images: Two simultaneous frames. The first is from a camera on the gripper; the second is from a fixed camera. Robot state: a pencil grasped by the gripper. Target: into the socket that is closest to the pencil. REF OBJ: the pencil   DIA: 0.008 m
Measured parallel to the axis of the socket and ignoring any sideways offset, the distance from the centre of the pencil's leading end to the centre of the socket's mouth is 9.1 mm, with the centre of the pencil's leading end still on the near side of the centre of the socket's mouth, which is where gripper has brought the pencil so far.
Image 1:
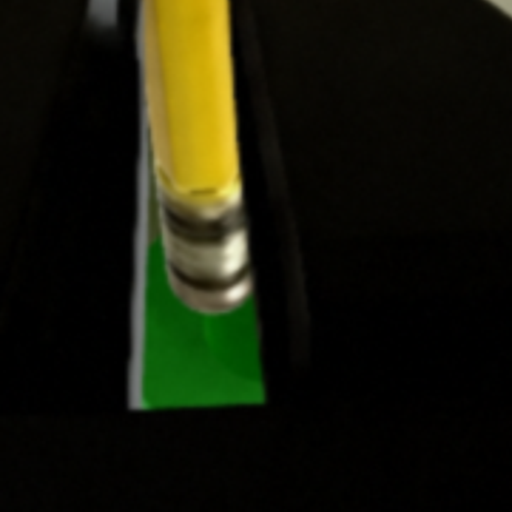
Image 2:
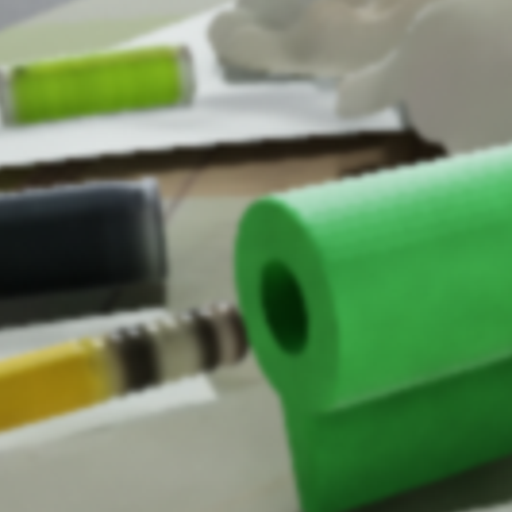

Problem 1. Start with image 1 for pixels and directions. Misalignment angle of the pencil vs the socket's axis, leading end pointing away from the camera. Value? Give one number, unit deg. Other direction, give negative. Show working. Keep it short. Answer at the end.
Leading end at (214, 277)
30 mm back along its center line: (194, 74)
If it were straight, that would be at (193, 80)
The difference has a component of 5.8 px further from the camera
At about 10.71 px/mm, that's 5.8 / 10.71 = 0.5 mm
Its tail end leans asin(0.5 / 30) = 1° that way, so its leading end points nearer to the camera
Answer: -1
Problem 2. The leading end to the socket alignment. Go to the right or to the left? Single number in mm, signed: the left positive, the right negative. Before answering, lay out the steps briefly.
Leading end at (214, 277), socket at (273, 319)
Gap along the axis ≈ 9.1 mm
Pushed straight in, it lands at (219, 329)
Its miss has a component of 55.1 px to the left
Scale that way ≈ 11.24 px/mm
Offset = 55.1 / 11.24 = 4.9 mm
Answer: -4.9
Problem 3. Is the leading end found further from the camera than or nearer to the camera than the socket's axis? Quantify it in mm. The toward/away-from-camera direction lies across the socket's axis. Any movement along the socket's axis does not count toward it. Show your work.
Image 1: leading end at (214, 277), socket at (273, 319)
Image 2: leading end at (235, 331), socket at (283, 307)
Let g be the gap along the axis, d the offset away from image 1's camera, and s the offset to the right in image 1
s ≈ -4.9 mm
In image 1 it looks 3.9 mm out along the axis: 0.49 g + 0.87 d + 0.02 s = 3.9
In image 2 it looks 6.3 mm out along the axis: 0.91 g + 0.15 d + 0.4 s = 6.3
Solving: g = 9.2 mm, d = -0.6 mm
Answer: 0.6 mm nearer
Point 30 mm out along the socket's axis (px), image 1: (261, 134)
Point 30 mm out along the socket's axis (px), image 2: (56, 365)
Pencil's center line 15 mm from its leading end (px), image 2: (117, 364)
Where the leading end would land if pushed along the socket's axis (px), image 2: (302, 314)
